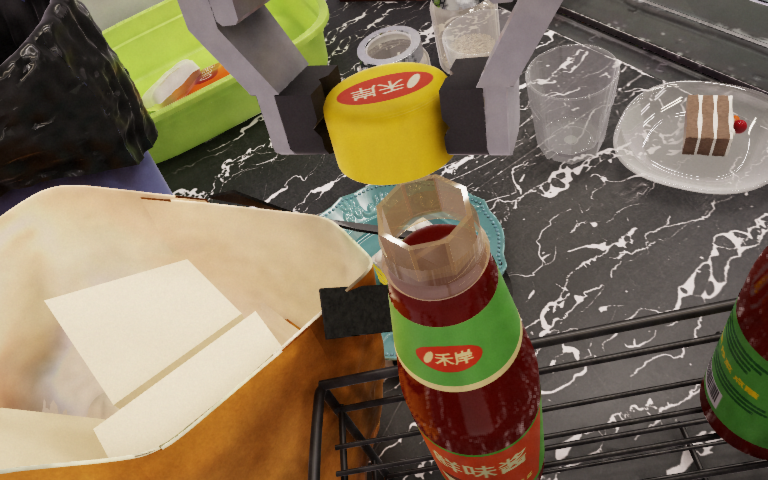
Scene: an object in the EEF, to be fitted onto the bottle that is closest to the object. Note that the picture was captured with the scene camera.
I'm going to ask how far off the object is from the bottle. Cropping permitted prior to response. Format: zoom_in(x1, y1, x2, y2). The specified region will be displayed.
zoom_in(250, 80, 520, 350)
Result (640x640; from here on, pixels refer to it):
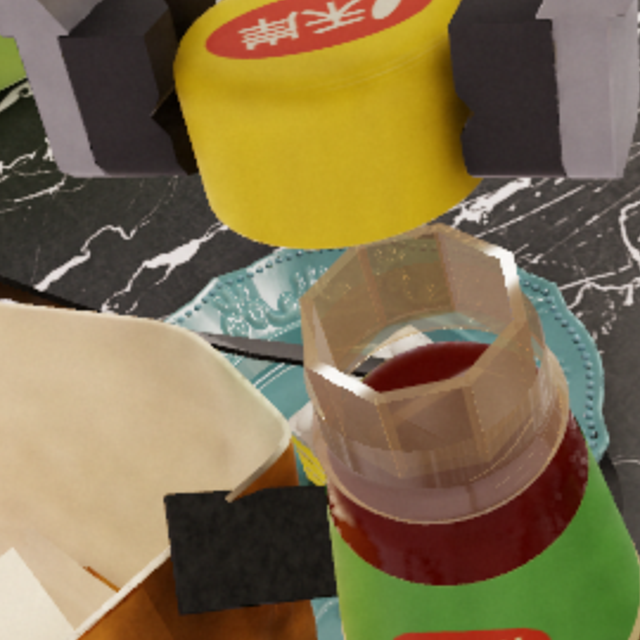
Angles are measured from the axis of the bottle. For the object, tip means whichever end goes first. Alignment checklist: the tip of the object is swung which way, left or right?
left
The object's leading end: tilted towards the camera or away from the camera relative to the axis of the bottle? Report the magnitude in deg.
Towards, 9.8°
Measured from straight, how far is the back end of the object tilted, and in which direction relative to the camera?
9.8°, away from the camera
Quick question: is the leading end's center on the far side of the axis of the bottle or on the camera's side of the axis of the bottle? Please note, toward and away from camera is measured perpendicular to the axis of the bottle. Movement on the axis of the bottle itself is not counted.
Far side
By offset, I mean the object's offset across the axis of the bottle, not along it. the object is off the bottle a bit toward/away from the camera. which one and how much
away, 11.8 mm
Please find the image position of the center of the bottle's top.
(410, 309)
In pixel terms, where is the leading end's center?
(349, 164)
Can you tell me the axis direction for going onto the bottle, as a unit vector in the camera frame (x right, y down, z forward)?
[0.23, 0.61, 0.76]
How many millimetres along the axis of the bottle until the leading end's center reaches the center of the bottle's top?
11.7 mm
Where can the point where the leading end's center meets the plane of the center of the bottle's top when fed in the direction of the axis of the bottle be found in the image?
(371, 239)
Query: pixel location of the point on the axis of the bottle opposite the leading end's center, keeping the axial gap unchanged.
(389, 233)
